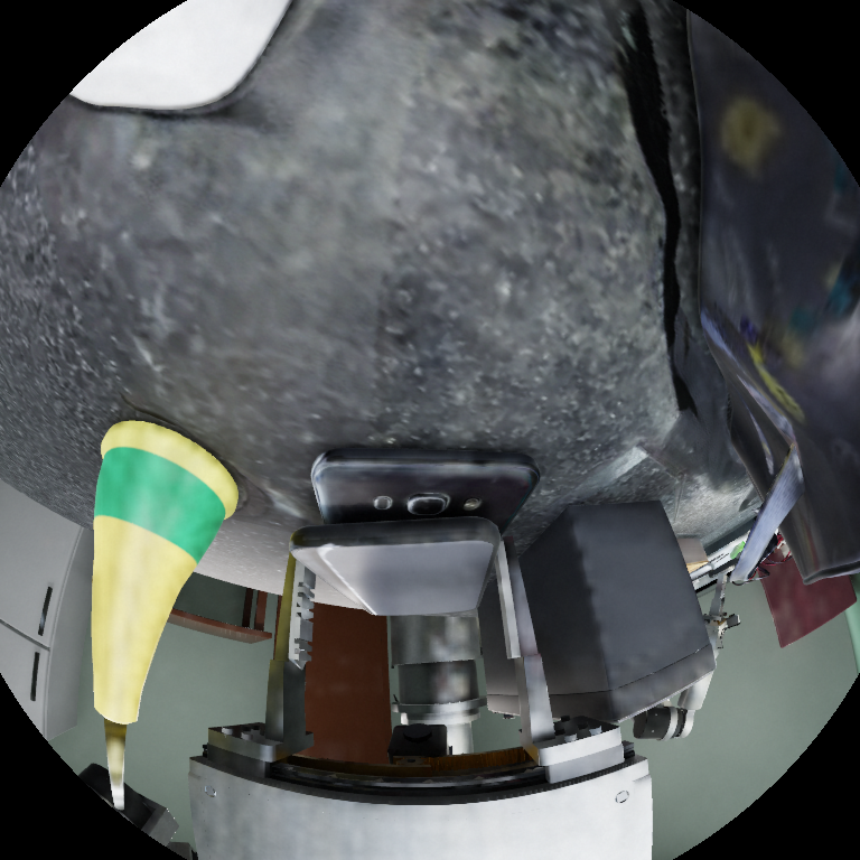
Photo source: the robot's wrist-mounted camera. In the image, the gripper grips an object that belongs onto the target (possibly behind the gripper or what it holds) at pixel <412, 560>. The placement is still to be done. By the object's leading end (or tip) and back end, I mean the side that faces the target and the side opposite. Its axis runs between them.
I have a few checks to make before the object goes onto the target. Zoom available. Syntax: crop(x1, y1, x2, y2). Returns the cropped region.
crop(260, 260, 720, 720)
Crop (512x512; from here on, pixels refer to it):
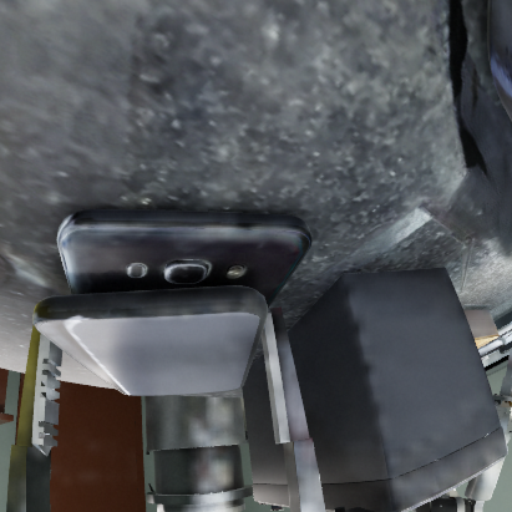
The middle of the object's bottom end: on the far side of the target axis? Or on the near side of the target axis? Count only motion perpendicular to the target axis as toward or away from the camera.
far side
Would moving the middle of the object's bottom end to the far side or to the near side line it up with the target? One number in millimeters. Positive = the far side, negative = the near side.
-12.6
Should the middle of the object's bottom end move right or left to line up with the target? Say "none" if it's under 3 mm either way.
none
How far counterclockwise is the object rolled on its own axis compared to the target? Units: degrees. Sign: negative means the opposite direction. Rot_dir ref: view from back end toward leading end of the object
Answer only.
11.7
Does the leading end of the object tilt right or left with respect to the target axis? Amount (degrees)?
0.8 deg right
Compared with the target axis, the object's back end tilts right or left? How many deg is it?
0.8 deg left
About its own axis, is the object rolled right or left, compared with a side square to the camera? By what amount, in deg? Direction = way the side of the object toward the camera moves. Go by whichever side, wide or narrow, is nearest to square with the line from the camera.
6.3 deg left
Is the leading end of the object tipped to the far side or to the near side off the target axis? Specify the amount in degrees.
1.8 deg to the near side
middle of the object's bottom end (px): [169, 352]
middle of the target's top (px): [170, 334]
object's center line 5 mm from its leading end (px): [169, 362]
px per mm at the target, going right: 2.4
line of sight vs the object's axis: 74.7 deg
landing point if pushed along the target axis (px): [168, 344]
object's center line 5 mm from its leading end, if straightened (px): [169, 362]
